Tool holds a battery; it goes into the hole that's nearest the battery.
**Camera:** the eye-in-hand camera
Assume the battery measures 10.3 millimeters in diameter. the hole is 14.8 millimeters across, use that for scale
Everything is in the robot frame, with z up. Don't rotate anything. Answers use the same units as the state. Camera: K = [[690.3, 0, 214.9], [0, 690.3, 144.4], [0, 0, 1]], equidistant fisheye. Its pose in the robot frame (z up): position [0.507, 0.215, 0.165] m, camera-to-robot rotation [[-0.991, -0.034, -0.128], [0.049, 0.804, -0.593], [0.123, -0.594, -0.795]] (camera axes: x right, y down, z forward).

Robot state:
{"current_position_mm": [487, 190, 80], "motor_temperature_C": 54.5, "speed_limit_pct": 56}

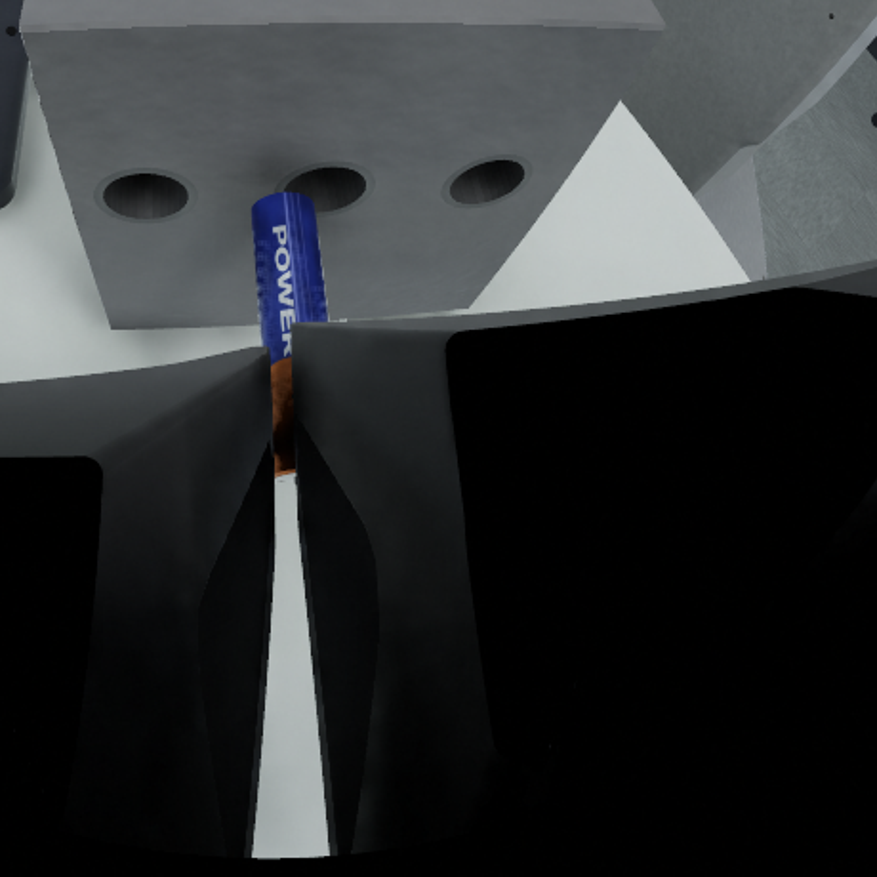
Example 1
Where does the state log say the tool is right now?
[487, 190, 80]
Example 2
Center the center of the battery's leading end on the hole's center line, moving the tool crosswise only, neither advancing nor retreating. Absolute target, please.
[478, 190, 75]
